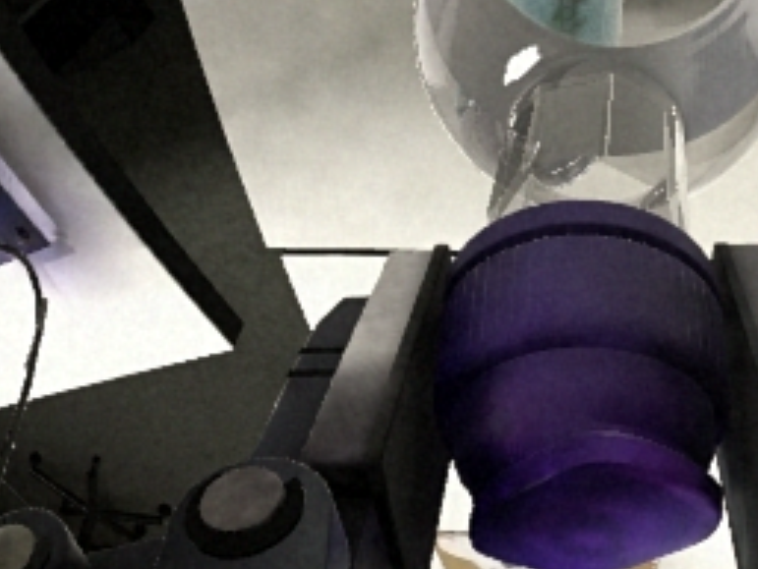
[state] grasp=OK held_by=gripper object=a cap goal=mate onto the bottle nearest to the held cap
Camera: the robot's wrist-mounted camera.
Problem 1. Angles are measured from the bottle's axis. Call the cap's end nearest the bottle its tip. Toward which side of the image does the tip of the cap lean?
Left
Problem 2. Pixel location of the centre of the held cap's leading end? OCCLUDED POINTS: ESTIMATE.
(582, 307)
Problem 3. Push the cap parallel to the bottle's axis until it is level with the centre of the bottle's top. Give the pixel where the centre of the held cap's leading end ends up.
(589, 220)
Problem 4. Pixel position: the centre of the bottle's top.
(589, 235)
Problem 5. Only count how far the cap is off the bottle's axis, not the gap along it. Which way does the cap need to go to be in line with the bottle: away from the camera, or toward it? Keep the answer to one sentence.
It needs to go away from the camera.
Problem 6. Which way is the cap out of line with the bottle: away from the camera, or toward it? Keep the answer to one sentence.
It is out of line toward the camera.
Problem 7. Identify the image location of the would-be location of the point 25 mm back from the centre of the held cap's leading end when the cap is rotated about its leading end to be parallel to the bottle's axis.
(566, 502)
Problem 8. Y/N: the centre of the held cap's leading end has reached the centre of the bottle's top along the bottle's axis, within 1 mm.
No
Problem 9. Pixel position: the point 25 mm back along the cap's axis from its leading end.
(584, 501)
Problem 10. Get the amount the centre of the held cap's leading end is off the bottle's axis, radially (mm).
2.6 mm
